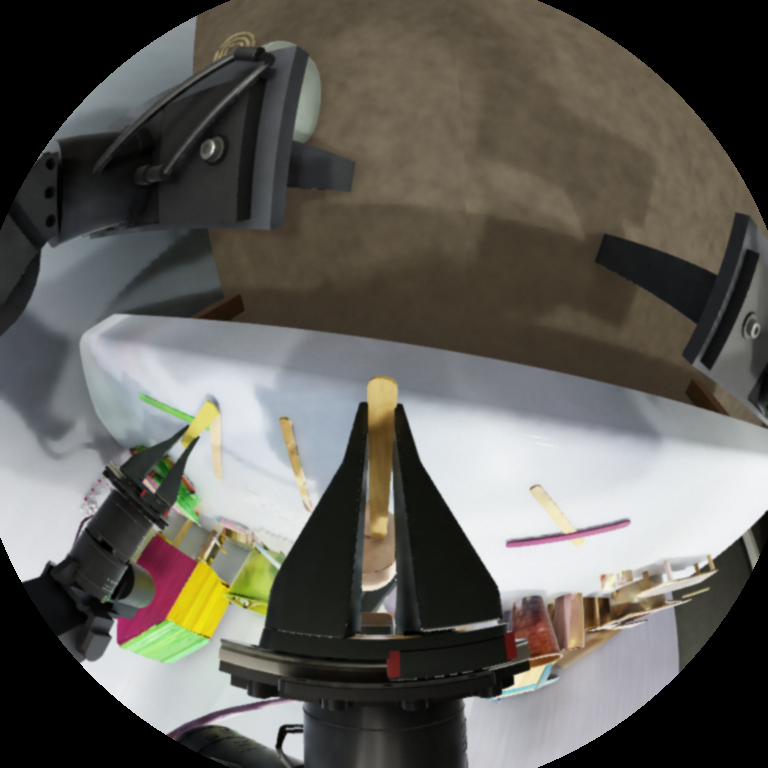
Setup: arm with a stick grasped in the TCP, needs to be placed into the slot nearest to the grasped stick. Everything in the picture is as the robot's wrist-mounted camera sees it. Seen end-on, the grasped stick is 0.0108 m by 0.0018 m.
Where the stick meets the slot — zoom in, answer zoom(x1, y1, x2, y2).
zoom(330, 480, 430, 580)
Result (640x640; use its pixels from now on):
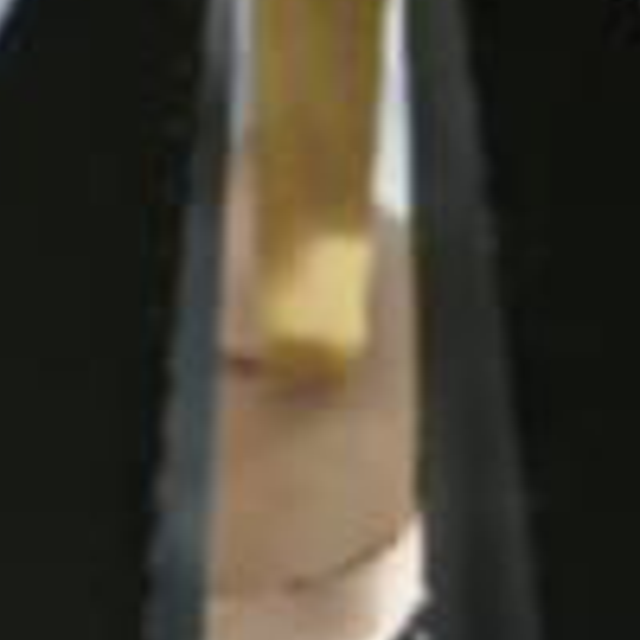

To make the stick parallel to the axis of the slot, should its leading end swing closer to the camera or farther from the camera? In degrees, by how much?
0°

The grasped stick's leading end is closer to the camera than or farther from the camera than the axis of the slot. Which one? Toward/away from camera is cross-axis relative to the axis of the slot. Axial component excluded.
Closer

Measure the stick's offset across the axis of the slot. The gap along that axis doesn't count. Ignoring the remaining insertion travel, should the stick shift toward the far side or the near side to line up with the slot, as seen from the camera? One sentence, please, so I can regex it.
It should shift toward the far side.

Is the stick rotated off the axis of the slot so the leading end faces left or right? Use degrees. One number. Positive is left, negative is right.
-1

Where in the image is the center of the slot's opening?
(231, 363)

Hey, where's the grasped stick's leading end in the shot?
(308, 379)

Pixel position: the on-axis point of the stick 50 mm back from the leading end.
(314, 168)

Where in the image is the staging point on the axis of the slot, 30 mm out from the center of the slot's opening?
(232, 247)

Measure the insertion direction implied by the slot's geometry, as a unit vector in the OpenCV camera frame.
[-0.05, 0.81, 0.59]

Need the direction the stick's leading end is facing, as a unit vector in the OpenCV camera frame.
[-0.03, 0.81, 0.59]

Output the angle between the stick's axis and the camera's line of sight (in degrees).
23°

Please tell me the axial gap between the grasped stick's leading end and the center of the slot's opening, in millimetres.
2 mm

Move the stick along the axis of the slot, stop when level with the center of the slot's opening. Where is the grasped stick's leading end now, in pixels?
(307, 386)
